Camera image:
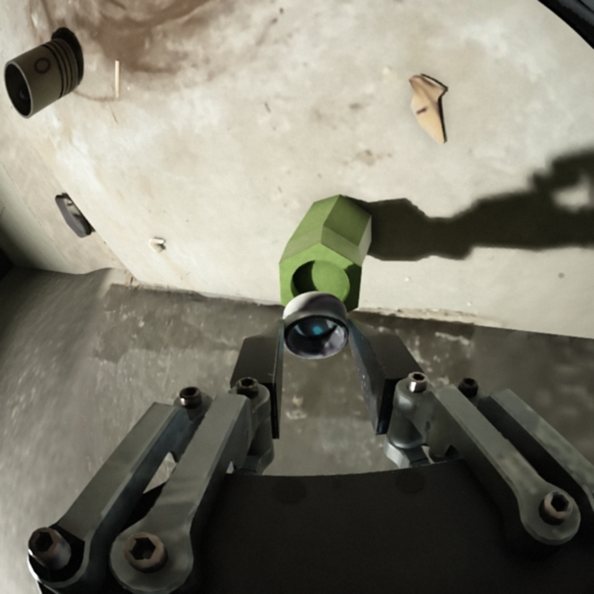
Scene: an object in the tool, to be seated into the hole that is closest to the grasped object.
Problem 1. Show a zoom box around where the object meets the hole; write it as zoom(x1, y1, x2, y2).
zoom(240, 240, 400, 400)
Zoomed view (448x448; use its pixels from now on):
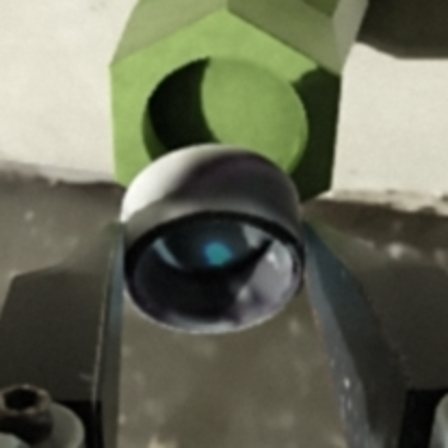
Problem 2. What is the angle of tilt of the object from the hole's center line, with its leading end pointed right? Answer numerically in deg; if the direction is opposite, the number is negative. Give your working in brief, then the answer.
Leading end at [210, 208]
10 mm back along its center line: [213, 252]
If it were straight, that would be at [206, 243]
The difference has a component of 8.2 px right
At about 6.25 px/mm, that's 8.2 / 6.25 = 1.3 mm
Its back end leans asin(1.3 / 10) = 7° that way, so its leading end points left
Answer: -7
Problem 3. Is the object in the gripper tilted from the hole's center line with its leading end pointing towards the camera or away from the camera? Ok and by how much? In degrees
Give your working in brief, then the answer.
If it were straight, the object would be seen about 34° from end-on
It's seen about 45° from end-on
Its back end leans 45 - 34 = 11° away from the camera, so its leading end points towards the camera
Answer: Towards, 11 deg
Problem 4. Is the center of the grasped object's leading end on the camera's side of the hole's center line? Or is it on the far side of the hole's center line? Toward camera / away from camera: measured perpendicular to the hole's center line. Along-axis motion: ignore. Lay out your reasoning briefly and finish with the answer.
Leading end at [210, 208], hole at [224, 132]
Gap along the axis ≈ 17.6 mm
Pushed straight in, it lands at [216, 155]
Its miss has a component of 24.1 px away from the camera
Scale that way ≈ 4.68 px/mm
Offset = 24.1 / 4.68 = 5.1 mm
Answer: Far side
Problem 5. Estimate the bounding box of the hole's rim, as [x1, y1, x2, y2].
[141, 56, 307, 201]
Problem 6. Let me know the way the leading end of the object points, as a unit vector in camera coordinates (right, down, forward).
[-0.01, -0.67, 0.74]
